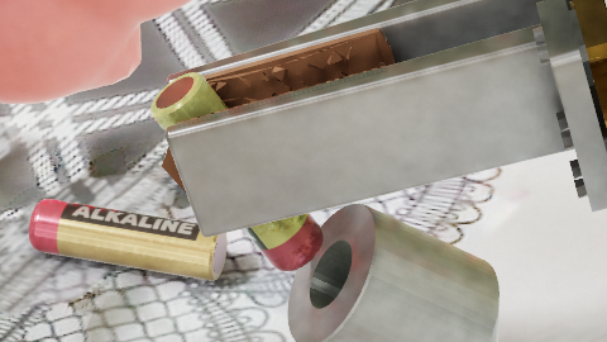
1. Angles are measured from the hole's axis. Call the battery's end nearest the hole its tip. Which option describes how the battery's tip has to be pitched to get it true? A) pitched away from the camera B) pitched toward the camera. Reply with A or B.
B
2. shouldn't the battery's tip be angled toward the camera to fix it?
yes
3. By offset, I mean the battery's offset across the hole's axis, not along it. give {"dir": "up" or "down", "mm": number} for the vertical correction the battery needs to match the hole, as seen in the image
{"dir": "down", "mm": 1.2}
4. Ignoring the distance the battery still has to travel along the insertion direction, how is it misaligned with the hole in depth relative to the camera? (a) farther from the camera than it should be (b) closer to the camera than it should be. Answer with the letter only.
a
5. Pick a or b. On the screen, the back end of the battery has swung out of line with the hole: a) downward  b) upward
b
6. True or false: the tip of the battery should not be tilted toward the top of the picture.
False
